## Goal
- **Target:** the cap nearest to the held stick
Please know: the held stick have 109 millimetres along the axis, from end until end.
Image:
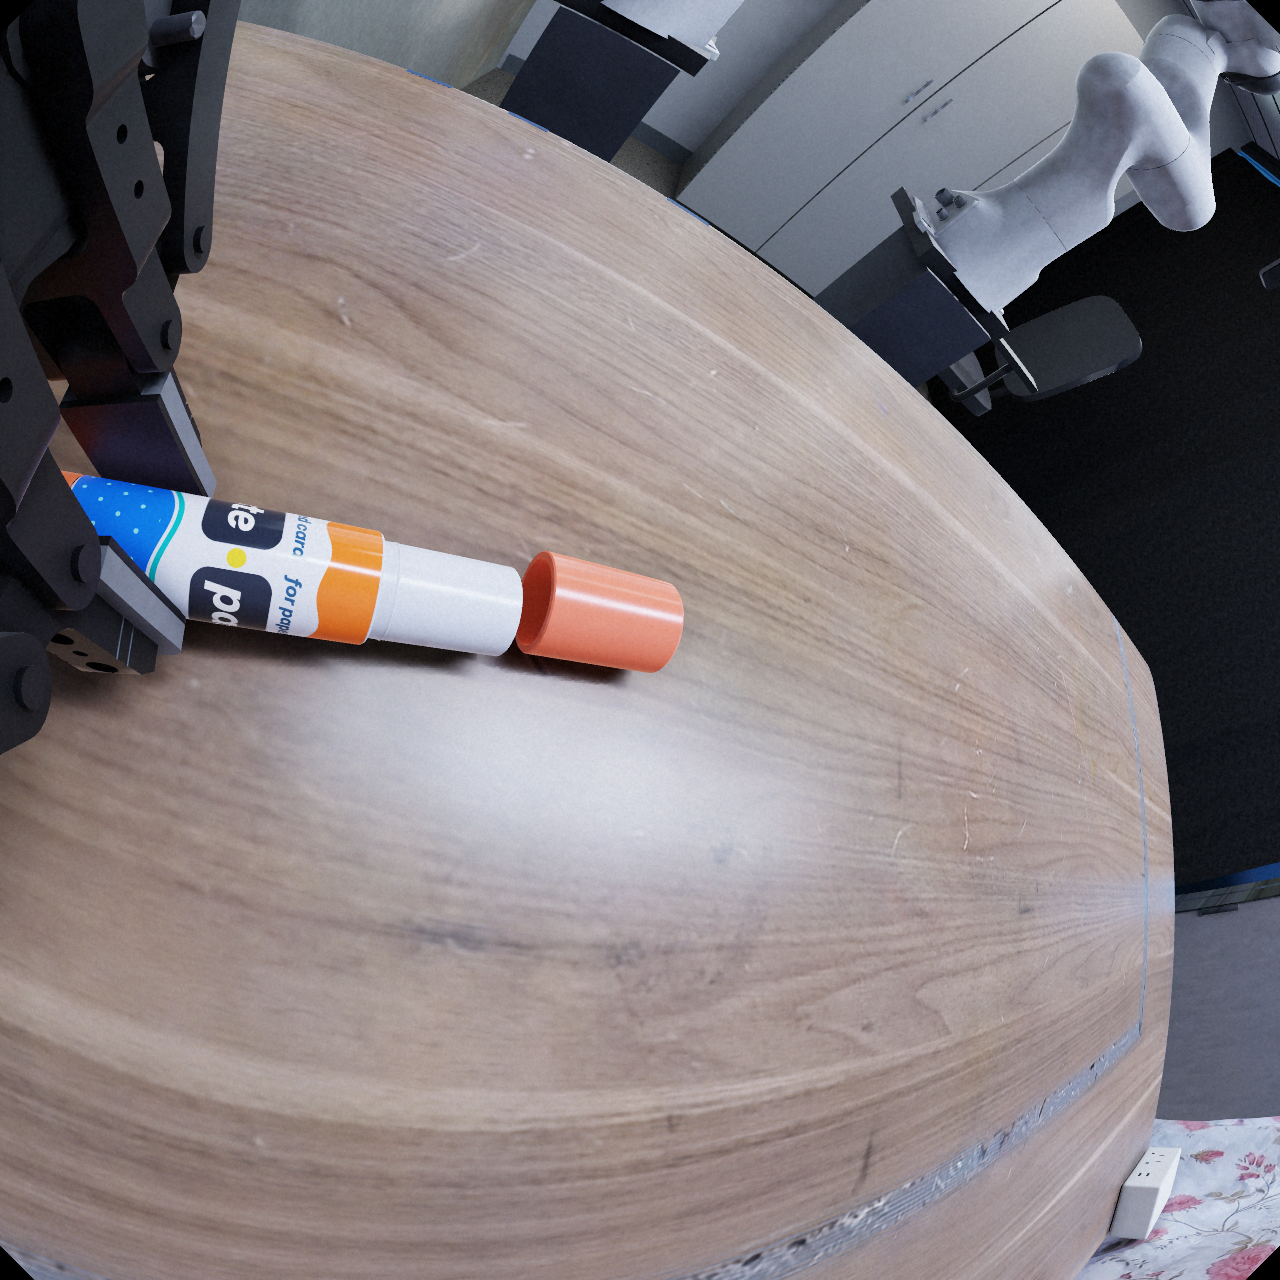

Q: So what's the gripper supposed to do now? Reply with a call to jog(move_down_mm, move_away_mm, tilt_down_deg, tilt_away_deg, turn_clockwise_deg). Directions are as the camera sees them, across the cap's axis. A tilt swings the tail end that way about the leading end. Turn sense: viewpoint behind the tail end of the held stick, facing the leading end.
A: jog(-3.7, 3.1, -1, 6, 0)

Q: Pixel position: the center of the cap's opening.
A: (532, 601)

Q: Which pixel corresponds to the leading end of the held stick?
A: (502, 611)

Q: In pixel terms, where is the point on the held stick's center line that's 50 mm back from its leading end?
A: (284, 573)

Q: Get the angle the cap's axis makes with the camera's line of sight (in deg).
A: 70°

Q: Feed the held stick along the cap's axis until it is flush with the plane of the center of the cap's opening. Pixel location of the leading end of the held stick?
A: (534, 617)

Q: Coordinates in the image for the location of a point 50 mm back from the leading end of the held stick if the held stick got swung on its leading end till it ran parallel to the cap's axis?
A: (285, 569)
